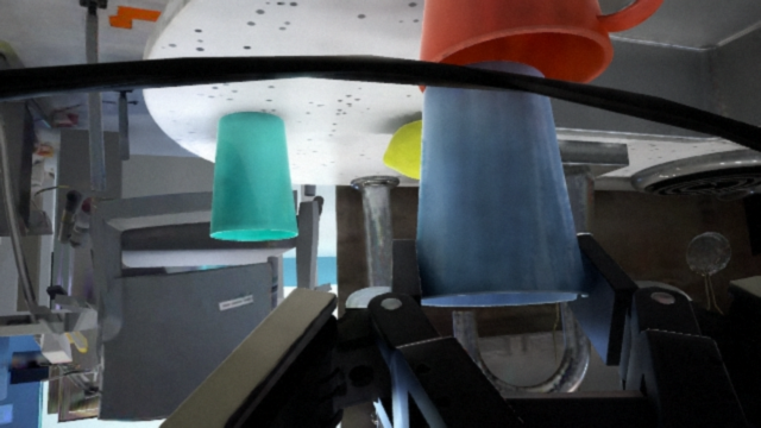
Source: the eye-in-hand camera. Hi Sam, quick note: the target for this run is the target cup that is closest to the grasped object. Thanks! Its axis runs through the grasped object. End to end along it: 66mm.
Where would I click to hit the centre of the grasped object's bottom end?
(483,89)

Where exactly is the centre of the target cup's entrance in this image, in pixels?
(512,75)

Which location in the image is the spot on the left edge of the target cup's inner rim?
(425,88)

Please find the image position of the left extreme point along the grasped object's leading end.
(423,96)

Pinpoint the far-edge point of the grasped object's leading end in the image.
(487,113)

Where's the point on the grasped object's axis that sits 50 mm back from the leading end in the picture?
(494,246)

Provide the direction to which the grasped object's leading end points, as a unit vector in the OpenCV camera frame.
[-0.02, -0.97, 0.23]

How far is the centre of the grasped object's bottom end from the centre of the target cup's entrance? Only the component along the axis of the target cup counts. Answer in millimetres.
3 mm

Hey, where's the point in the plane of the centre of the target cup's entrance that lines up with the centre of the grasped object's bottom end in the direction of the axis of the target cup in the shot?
(482,80)

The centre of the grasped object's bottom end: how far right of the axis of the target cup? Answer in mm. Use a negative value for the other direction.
-9

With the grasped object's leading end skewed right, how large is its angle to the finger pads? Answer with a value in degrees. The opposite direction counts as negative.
0

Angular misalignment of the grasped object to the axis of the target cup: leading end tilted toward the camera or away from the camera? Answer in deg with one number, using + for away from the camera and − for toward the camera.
+4

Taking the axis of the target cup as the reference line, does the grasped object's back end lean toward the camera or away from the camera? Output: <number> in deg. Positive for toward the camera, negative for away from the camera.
+4

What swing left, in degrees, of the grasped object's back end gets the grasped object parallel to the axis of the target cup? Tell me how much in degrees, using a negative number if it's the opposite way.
-1
